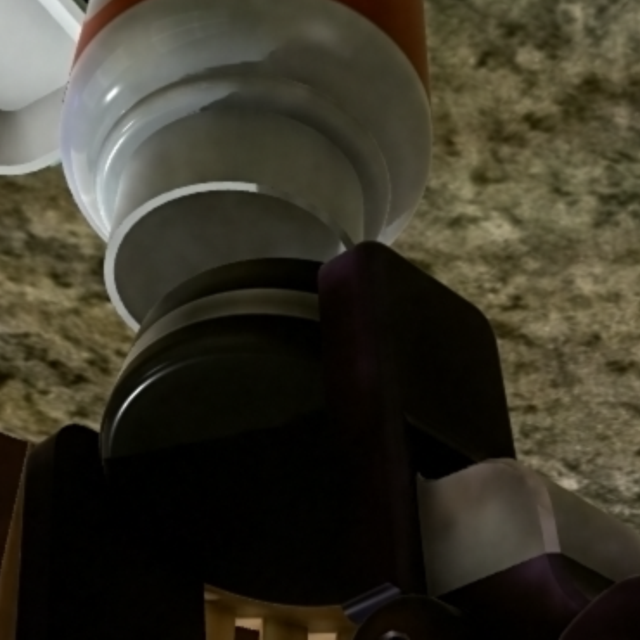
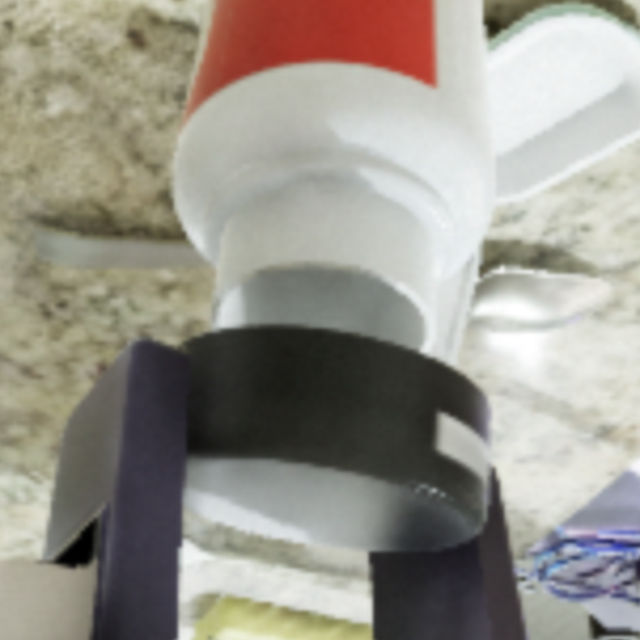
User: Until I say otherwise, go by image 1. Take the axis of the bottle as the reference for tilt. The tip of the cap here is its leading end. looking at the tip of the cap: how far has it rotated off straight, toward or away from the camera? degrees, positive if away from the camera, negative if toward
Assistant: +6°
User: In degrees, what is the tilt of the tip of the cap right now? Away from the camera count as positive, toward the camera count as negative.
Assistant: +6°
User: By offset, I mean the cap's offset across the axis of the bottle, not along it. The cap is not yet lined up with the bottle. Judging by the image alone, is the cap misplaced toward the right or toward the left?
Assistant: Toward the right
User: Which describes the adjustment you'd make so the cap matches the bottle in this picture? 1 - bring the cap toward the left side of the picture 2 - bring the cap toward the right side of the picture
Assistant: 1
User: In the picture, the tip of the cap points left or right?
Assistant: right
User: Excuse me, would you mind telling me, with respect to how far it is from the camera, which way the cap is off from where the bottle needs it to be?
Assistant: Too far from the camera
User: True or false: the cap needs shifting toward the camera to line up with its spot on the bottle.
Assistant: True
